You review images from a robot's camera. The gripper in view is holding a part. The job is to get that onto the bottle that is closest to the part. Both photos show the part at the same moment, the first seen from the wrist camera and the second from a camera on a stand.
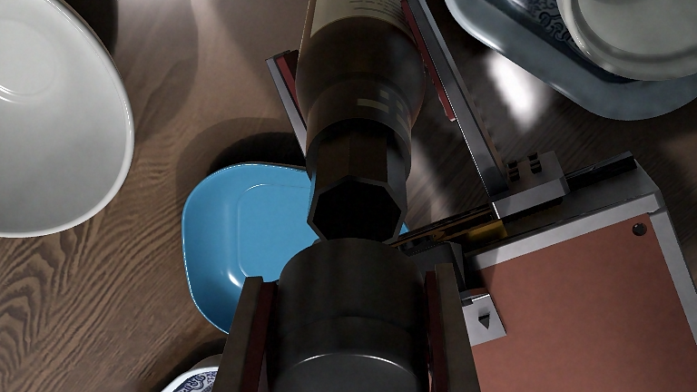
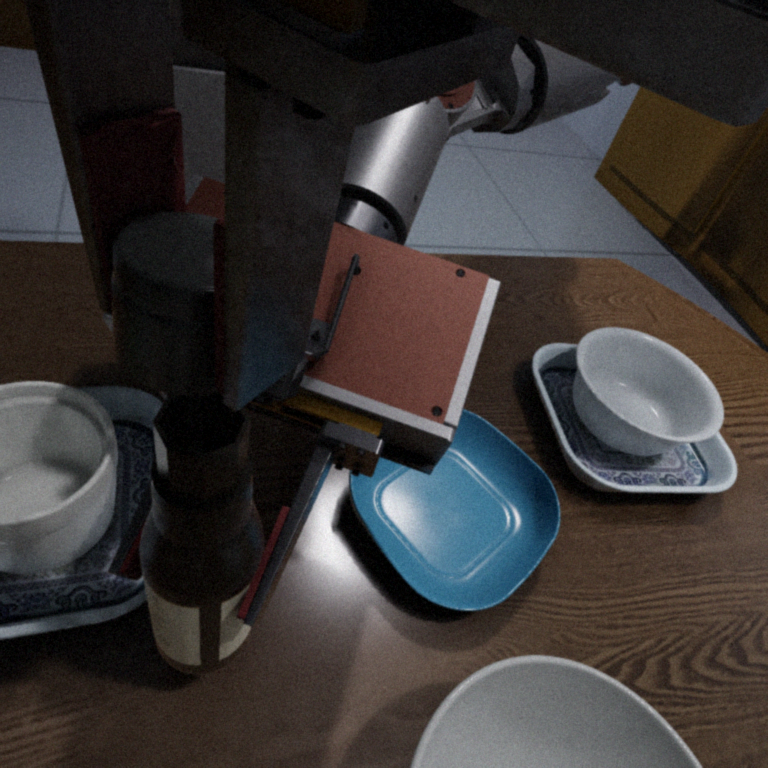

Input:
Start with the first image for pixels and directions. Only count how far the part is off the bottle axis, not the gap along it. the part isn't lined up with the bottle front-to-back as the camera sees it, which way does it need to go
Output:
back, away from the camera

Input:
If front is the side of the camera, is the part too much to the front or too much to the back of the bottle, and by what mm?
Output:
Too much to the front, 4 mm.

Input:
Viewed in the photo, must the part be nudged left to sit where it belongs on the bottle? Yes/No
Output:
No

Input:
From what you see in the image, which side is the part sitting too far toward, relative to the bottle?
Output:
The left

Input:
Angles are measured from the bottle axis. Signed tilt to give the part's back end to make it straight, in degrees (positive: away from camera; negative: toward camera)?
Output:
-6°
